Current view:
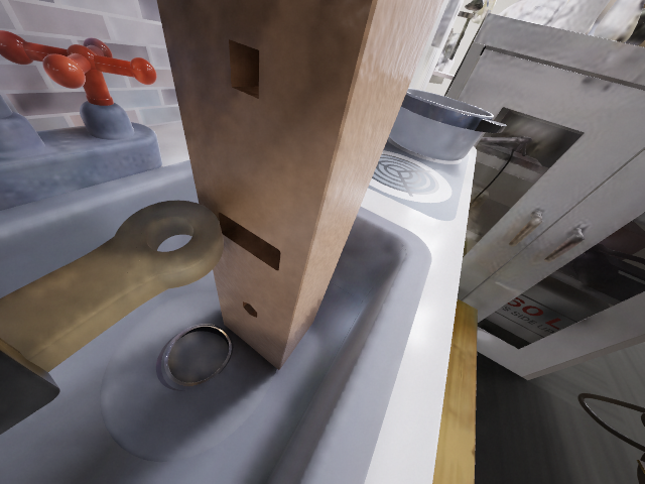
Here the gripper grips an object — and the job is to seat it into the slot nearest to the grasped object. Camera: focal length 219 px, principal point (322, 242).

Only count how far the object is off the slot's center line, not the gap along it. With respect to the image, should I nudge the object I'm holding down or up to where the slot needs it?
down
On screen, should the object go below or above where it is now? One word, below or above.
below
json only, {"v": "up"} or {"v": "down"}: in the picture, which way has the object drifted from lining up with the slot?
{"v": "up"}
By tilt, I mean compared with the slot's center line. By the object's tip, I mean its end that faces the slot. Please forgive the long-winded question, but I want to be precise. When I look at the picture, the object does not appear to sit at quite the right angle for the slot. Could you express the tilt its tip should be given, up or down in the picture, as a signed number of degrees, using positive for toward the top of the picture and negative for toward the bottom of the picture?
-4°
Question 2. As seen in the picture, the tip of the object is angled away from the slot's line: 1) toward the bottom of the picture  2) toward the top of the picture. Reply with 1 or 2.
2
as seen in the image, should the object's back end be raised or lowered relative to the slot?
it should be raised.
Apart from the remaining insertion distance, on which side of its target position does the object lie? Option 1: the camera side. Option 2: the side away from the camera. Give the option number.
2
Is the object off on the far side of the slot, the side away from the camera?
Yes
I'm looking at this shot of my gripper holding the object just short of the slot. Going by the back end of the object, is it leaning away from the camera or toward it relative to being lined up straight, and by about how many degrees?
Away from the camera, 7°
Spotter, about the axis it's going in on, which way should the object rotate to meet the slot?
Counterclockwise
